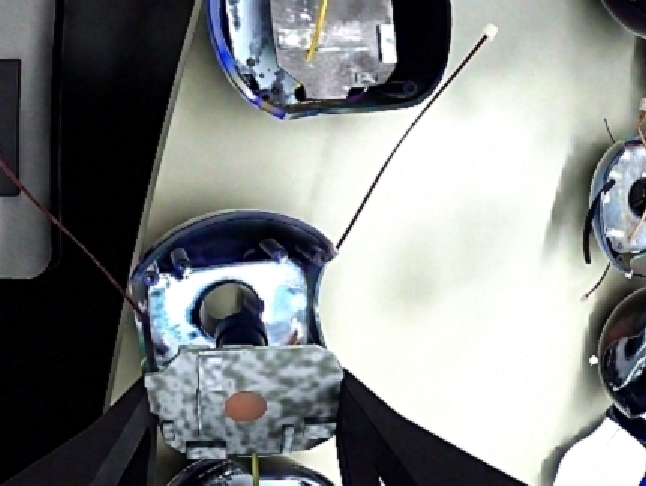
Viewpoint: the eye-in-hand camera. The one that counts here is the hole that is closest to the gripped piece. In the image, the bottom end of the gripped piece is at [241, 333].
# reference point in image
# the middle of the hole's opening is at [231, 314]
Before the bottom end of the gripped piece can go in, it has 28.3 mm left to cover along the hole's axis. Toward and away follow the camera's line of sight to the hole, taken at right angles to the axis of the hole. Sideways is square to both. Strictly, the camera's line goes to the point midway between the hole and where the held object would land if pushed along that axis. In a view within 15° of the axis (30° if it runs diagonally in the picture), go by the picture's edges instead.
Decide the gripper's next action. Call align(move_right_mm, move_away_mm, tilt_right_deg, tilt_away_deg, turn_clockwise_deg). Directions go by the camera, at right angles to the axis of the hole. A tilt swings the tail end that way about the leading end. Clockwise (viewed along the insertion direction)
align(0.1, 5.6, 14, -6, 0)
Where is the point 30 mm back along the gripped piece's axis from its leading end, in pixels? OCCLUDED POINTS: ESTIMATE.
[245, 398]
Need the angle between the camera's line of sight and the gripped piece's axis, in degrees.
36 deg
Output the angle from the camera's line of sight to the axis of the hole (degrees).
25 deg
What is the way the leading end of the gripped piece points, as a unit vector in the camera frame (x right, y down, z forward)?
[-0.02, -0.39, 0.92]
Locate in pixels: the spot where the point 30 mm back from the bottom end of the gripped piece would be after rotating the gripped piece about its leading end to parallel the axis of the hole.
[266, 379]
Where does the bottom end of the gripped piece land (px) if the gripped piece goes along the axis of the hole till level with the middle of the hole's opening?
[224, 301]
